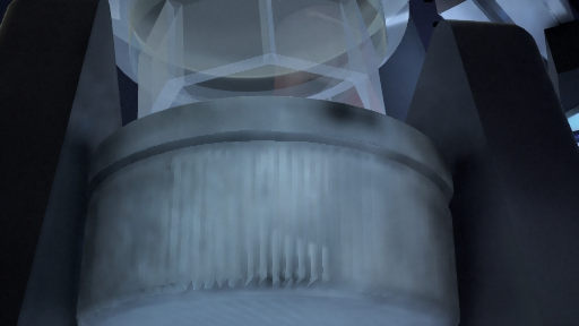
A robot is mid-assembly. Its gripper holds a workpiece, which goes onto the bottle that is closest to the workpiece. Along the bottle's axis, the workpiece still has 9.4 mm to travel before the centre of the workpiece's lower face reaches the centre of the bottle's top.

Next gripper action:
Swing the workpiece's back end 4° right, pivoting on its leading end. Move the workpiece 6.2 mm to the far side. Then slide it straight on.

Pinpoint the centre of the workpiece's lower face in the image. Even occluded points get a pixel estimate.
(269, 191)

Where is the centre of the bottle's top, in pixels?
(264, 127)

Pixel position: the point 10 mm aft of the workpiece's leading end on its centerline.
(268, 314)

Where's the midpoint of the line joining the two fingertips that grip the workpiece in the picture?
(268, 95)

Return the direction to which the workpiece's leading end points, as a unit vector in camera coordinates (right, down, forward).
[-0.01, -0.89, 0.46]

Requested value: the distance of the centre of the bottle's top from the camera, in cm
6.5 cm

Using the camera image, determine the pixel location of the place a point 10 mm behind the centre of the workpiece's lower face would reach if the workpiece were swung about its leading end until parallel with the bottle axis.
(279, 314)

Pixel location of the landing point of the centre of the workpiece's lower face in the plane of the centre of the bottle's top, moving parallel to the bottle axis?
(262, 91)
